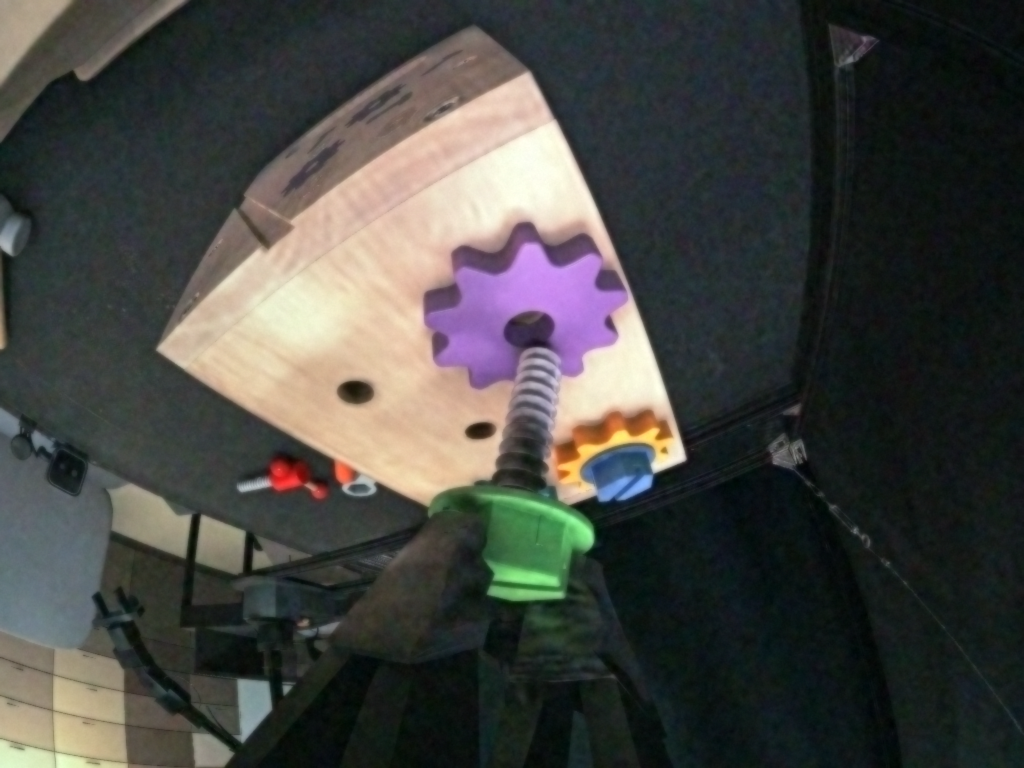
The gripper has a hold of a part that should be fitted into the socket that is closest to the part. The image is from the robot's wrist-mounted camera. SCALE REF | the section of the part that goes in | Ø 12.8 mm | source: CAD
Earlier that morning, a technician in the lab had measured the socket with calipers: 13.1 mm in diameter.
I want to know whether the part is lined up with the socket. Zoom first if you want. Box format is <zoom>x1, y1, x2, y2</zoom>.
<zoom>410, 230, 710, 530</zoom>
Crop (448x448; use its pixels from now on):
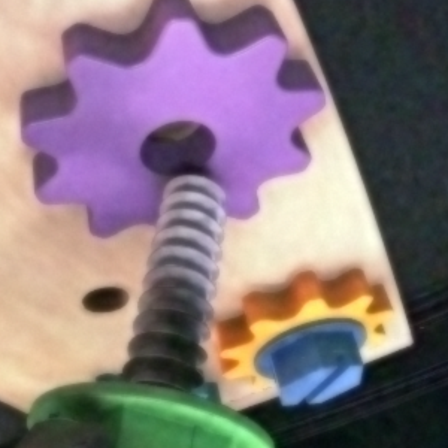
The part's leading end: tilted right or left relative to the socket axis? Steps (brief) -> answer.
Leading end at (194, 194)
30 mm back along its center line: (168, 337)
If it were straight, that would be at (233, 343)
The difference has a component of 61.4 px left
At about 6.64 px/mm, that's 61.4 / 6.64 = 9.2 mm
Its tail end leans asin(9.2 / 30) = 18° that way, so its leading end points right
Final answer: right
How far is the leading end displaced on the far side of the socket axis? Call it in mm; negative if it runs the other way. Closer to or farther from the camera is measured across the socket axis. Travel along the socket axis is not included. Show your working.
Leading end at (194, 194), socket at (178, 149)
Gap along the axis ≈ 3.7 mm
Pushed straight in, it lands at (190, 179)
Its miss has a component of 31.7 px away from the camera
Scale that way ≈ 3.78 px/mm
Offset = 31.7 / 3.78 = 8.4 mm
Final answer: 8.4
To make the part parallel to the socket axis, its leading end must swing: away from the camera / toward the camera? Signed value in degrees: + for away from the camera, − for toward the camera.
-8
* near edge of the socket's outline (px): (171, 123)
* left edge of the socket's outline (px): (141, 159)
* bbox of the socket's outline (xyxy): [140, 121, 216, 175]
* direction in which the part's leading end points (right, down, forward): [0.17, -0.74, 0.65]
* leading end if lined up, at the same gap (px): (182, 165)
